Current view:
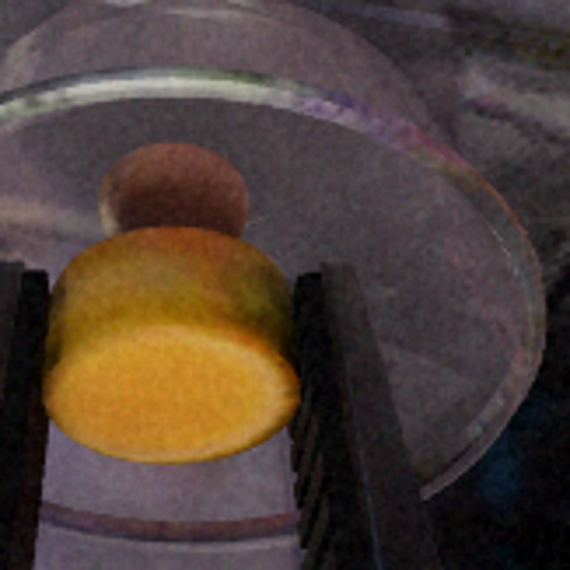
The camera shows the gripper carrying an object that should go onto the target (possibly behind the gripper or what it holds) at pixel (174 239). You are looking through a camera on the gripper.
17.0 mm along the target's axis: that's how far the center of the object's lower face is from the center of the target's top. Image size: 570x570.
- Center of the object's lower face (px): (171, 301)
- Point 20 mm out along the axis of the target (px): (170, 352)
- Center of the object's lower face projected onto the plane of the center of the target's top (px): (174, 208)
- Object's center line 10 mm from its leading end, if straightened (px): (169, 367)
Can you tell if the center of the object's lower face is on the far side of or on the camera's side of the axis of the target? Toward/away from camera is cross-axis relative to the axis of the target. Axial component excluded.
Camera's side
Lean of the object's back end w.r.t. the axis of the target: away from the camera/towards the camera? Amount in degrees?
Away, 2.5°
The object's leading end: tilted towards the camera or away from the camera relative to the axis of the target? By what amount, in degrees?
Towards, 2.5°
